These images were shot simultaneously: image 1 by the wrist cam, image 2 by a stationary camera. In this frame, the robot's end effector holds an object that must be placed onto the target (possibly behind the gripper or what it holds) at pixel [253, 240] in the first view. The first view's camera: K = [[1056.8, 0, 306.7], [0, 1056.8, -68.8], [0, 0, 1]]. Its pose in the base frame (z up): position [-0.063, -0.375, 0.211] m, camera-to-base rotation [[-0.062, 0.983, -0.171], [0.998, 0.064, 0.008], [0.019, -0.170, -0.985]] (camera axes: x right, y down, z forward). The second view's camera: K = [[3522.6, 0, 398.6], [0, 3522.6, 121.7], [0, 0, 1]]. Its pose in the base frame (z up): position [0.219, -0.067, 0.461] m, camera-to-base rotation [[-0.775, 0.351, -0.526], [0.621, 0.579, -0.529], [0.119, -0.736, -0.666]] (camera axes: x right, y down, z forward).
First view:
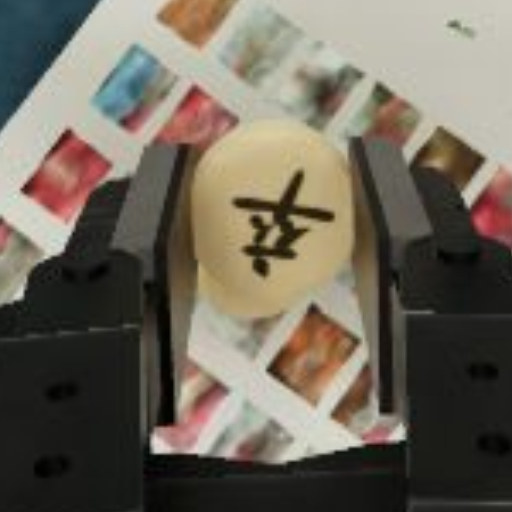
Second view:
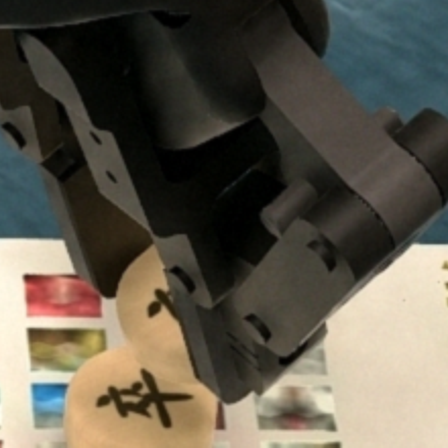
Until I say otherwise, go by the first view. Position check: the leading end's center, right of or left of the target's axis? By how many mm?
right, 3.4 mm
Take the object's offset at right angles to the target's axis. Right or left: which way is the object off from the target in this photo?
It's off to the right.
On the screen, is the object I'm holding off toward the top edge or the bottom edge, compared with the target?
top
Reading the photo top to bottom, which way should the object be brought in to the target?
Toward the bottom
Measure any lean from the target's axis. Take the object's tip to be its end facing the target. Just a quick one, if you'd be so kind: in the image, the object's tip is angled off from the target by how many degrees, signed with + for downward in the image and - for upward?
-17°
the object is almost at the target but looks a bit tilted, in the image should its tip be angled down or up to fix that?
its tip should be angled down.
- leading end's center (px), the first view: [272, 196]
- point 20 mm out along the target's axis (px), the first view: [248, 256]
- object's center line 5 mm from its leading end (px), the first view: [272, 209]
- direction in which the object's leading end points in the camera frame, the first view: [-0.04, -0.13, 0.99]
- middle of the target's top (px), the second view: [142, 395]
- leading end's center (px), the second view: [200, 322]
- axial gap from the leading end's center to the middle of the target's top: 15.3 mm
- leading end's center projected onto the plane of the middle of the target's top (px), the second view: [192, 386]
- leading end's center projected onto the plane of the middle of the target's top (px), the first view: [273, 189]
